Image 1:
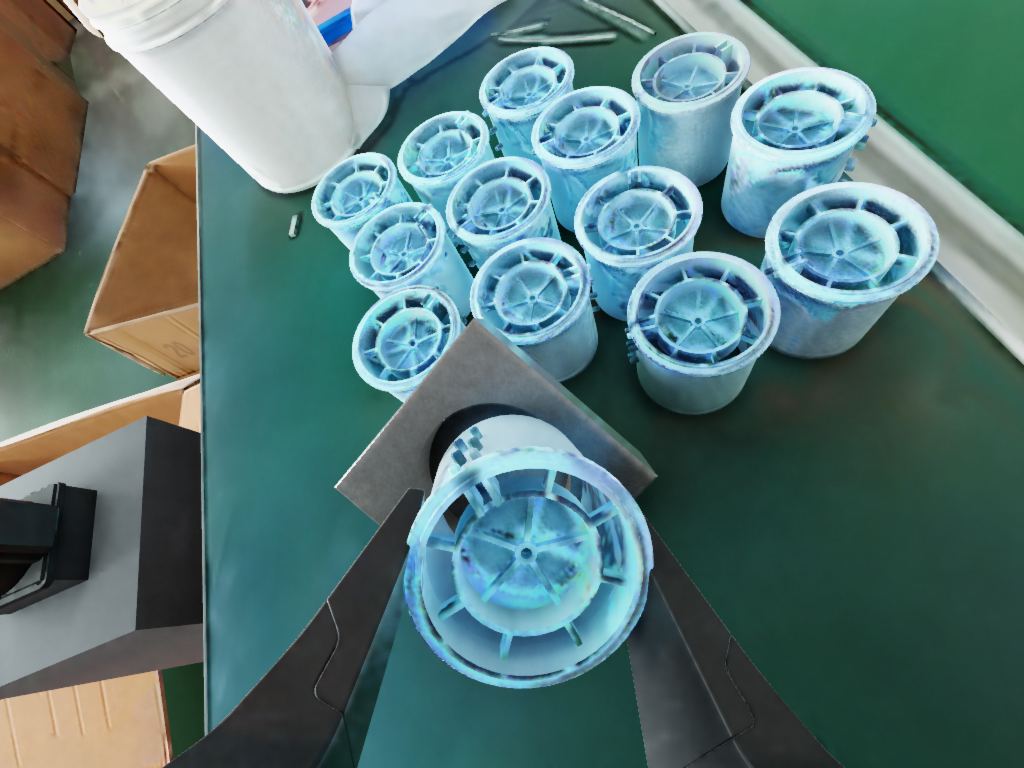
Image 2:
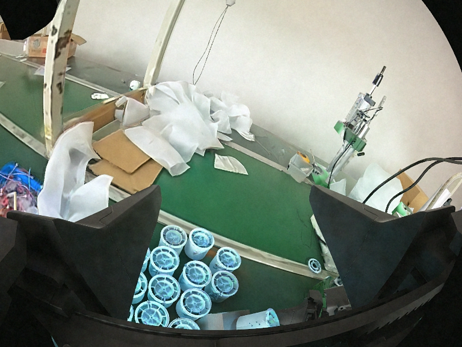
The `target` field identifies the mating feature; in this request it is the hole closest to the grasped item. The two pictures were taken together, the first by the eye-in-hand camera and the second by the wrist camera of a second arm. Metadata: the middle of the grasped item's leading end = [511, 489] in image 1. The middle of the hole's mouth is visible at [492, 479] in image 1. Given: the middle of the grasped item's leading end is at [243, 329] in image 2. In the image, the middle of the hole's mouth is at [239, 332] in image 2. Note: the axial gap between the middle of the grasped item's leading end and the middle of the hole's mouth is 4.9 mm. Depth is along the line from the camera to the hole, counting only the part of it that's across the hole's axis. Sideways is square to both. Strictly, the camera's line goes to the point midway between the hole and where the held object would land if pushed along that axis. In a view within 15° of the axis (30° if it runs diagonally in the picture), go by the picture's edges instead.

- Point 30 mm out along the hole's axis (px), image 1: [479, 514]
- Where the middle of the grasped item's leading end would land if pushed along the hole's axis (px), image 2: [241, 330]
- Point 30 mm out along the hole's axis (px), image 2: [255, 331]
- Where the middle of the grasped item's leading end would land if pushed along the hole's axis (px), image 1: [512, 484]
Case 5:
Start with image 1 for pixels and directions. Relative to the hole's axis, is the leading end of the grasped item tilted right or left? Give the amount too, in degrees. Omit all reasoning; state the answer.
Left, 8.6°
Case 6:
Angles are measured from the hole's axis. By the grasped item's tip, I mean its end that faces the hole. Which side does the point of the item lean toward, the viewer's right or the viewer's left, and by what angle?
The viewer's left, 8.6°
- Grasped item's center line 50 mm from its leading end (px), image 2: [271, 324]
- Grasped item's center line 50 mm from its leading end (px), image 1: [528, 563]
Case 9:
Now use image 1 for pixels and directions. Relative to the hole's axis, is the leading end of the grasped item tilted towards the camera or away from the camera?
Away
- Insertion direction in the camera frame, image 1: [0.08, -0.12, 0.99]
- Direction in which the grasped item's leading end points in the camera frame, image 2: [-0.85, 0.45, 0.27]
